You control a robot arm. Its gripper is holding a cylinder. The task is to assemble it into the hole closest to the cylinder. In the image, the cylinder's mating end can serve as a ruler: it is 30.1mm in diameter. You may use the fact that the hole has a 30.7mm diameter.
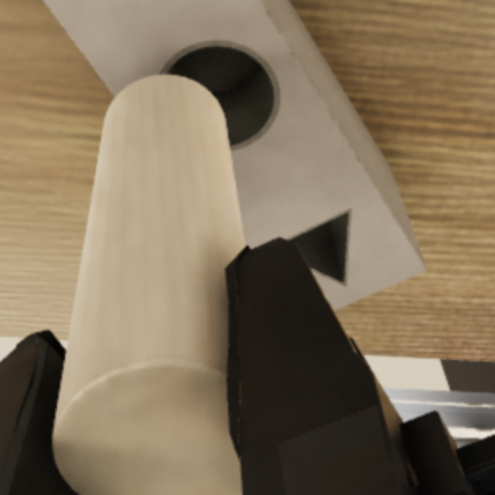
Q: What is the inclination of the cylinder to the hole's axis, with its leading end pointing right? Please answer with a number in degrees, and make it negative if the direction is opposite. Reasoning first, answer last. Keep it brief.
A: Leading end at [165, 128]
50 mm back along its center line: [166, 259]
If it were straight, that would be at [146, 266]
The difference has a component of 19.5 px right
At about 5.46 px/mm, that's 19.5 / 5.46 = 3.6 mm
Its tail end leans asin(3.6 / 50) = 4° that way, so its leading end points left
=> -4
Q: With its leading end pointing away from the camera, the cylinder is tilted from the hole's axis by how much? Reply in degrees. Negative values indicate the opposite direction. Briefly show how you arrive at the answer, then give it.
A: If it were straight, the cylinder would be seen about 31° from end-on
It's seen about 29° from end-on
Its tail end leans 31 - 29 = 2° towards the camera, so its leading end points away from the camera
=> 2
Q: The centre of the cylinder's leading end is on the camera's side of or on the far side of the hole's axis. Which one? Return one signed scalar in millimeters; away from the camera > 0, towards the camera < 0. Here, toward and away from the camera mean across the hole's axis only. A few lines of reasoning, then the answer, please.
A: Leading end at [165, 128], hole at [217, 98]
Gap along the axis ≈ 19.6 mm
Pushed straight in, it lands at [170, 91]
Its miss has a component of 3.2 px towards the camera
Scale that way ≈ 3.3 px/mm
Offset = 3.2 / 3.3 = 1.0 mm
=> -1.0
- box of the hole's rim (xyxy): [160, 46, 274, 147]
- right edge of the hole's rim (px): [274, 102]
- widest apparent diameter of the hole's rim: 114 px
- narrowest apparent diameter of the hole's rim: 100 px
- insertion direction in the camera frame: [0.02, -0.42, 0.91]
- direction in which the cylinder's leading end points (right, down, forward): [-0.06, -0.39, 0.92]
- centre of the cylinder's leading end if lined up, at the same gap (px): [216, 135]
